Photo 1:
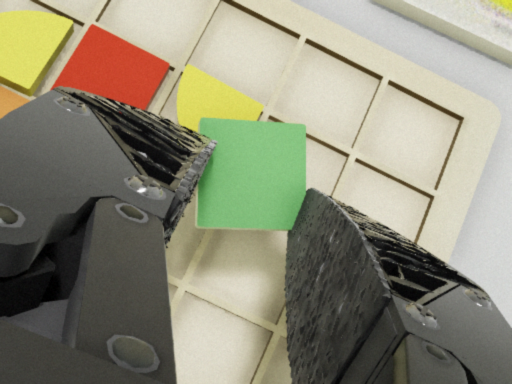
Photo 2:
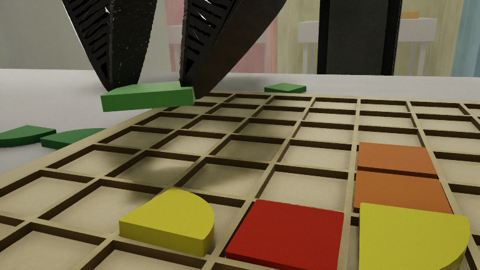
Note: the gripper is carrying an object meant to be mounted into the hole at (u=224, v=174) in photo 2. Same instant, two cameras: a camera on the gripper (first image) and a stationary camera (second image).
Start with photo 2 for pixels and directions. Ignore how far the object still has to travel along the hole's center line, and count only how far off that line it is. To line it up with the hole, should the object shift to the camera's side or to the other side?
the other side
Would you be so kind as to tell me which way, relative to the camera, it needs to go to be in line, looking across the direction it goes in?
Away from the camera
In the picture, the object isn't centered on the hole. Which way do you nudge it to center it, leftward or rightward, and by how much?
Rightward, 21.7 mm
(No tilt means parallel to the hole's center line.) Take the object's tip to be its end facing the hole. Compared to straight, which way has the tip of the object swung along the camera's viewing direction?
Toward the camera
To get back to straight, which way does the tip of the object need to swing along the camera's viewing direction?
Away from the camera
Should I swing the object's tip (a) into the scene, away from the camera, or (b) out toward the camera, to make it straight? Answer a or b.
a
